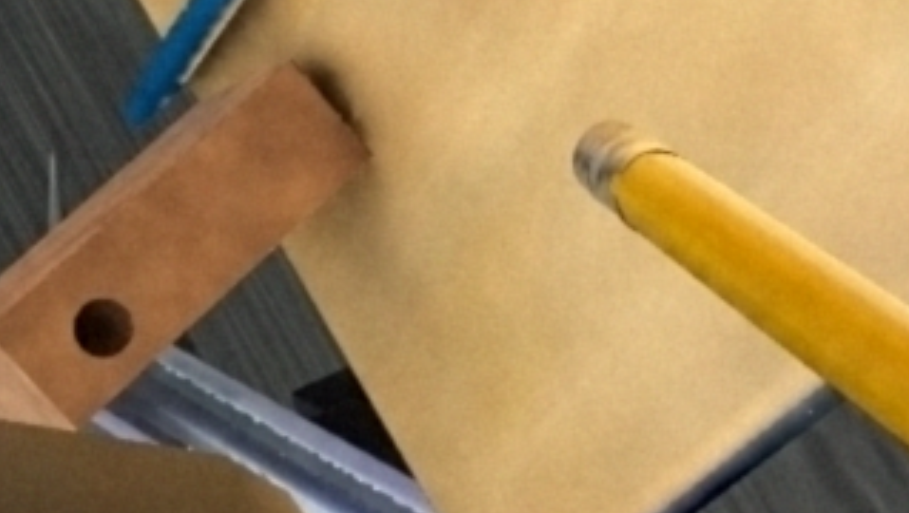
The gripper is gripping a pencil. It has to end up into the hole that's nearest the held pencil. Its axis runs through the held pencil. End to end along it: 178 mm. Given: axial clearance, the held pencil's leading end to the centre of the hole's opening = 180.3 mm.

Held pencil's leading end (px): (613, 159)
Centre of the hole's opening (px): (103, 328)
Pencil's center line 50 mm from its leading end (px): (783, 282)
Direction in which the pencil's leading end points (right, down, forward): [-0.33, -0.19, 0.93]
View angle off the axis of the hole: 16°
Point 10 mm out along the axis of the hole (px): (121, 323)
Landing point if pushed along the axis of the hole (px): (89, 303)
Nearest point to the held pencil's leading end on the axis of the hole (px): (635, 200)

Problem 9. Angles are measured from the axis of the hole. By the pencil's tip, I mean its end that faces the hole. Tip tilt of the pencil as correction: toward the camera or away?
As correction, the tip should be tilted 16° toward the camera.

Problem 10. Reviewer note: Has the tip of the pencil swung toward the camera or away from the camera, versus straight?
The tip has swung 16° away from the camera.

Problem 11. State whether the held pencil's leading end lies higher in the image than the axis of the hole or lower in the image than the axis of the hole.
Higher

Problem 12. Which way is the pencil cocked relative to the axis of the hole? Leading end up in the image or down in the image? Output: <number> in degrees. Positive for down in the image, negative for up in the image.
-15

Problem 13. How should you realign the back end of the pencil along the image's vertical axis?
Tilt it up
